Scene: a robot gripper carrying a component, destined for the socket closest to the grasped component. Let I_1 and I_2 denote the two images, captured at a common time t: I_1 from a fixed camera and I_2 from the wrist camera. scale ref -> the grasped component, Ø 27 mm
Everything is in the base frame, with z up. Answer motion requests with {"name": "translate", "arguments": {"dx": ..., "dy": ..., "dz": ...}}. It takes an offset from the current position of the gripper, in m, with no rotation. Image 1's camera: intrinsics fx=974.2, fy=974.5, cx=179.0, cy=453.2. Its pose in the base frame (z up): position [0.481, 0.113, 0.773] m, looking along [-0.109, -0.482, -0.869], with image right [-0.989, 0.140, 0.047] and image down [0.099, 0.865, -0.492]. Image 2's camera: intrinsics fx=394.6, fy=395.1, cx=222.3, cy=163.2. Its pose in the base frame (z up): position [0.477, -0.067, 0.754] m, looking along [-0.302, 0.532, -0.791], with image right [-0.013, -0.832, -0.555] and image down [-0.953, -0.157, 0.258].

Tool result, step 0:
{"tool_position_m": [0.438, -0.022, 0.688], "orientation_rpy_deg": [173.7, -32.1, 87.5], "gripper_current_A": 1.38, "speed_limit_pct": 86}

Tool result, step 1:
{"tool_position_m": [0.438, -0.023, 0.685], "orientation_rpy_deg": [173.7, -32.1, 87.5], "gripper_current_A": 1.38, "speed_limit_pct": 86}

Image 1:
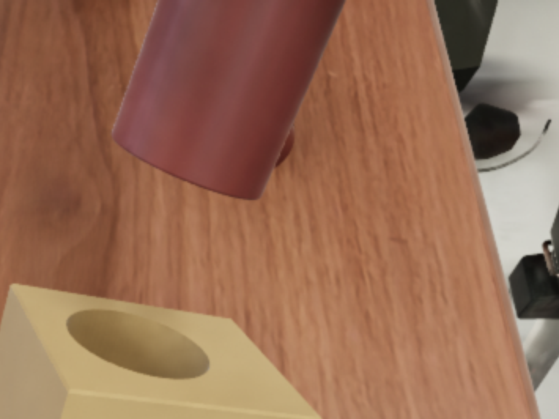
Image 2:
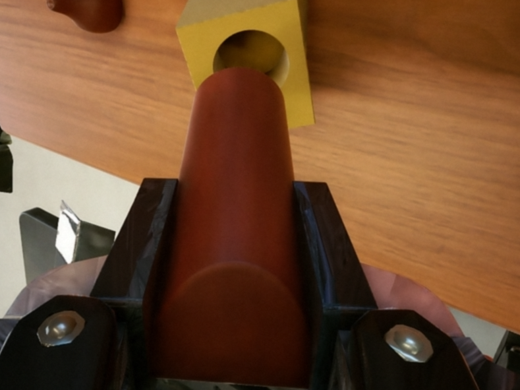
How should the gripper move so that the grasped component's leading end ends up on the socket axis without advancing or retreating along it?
{"name": "translate", "arguments": {"dx": -0.002, "dy": -0.003, "dz": -0.002}}
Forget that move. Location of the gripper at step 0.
[0.438, -0.022, 0.688]
